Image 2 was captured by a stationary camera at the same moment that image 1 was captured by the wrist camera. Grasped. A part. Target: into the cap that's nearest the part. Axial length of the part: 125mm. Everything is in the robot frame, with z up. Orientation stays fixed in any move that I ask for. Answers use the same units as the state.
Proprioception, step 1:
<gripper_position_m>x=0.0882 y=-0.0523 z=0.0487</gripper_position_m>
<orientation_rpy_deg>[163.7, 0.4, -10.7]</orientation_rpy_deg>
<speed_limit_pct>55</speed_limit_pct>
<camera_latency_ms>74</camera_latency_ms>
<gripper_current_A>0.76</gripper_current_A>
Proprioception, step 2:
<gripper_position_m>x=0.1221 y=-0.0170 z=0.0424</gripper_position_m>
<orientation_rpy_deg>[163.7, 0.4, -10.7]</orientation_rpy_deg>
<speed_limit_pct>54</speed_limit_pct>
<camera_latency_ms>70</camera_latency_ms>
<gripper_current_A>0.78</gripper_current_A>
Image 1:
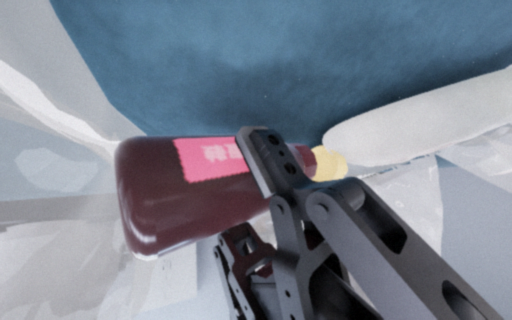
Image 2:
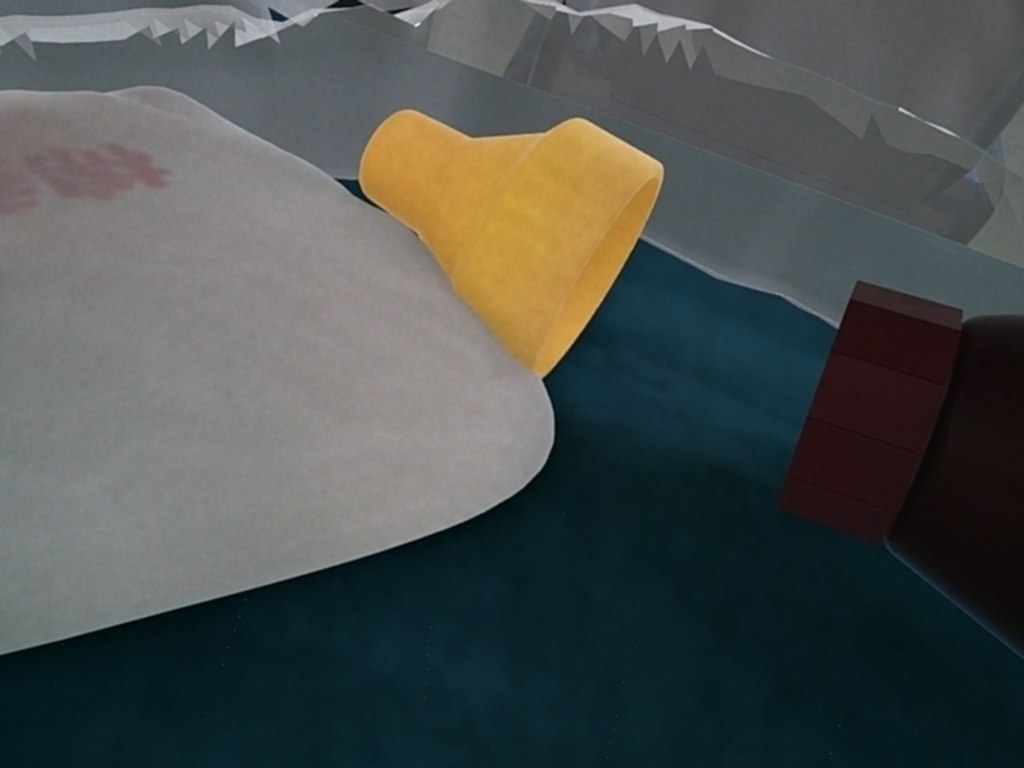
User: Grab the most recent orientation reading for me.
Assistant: [163.7, 0.4, -10.7]

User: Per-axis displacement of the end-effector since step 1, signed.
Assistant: x=0.0339 y=0.0353 z=-0.0063

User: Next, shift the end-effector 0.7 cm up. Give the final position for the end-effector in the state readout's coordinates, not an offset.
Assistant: x=0.1221 y=-0.0170 z=0.0494
